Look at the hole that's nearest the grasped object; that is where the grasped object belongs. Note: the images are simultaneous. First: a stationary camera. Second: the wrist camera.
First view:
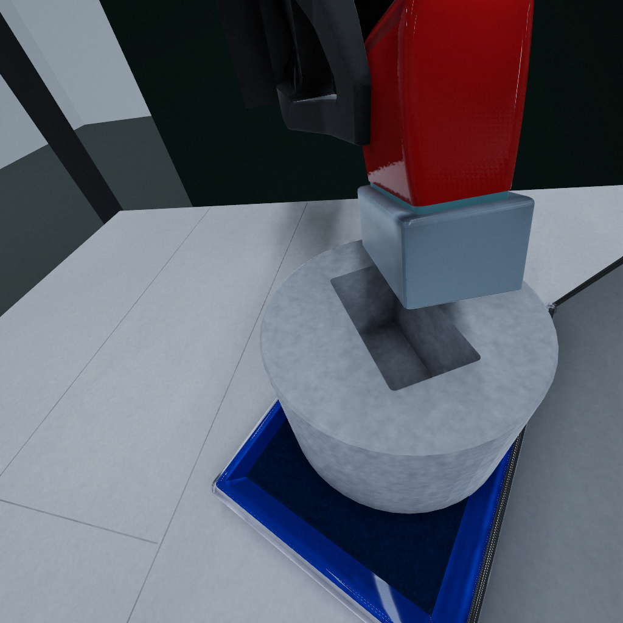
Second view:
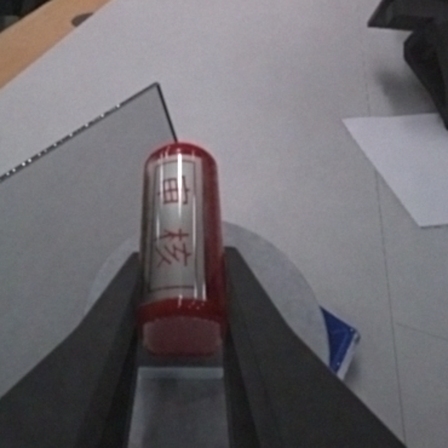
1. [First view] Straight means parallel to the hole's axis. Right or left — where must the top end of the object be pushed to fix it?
It must be pushed to the right.
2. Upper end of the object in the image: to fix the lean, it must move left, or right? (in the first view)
right
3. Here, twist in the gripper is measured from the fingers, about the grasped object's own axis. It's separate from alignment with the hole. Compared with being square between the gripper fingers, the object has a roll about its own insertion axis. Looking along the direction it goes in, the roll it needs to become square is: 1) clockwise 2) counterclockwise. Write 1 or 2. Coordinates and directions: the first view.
1
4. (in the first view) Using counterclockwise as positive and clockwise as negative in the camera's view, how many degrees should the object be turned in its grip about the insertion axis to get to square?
-3°
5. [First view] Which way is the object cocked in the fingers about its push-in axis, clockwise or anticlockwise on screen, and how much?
anticlockwise, 3°
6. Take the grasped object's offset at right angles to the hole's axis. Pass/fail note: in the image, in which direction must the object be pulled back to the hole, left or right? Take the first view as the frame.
Left
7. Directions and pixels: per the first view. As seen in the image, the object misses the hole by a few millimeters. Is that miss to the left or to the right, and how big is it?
To the right, 6.9 mm
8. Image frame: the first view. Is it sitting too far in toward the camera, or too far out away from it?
Too far out away from it
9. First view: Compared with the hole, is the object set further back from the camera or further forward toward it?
Further back
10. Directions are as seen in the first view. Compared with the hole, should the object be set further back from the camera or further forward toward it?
Further forward
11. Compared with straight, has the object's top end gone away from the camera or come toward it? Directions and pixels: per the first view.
Away
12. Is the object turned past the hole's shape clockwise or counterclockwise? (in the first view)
clockwise
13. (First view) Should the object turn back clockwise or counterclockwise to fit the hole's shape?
counterclockwise
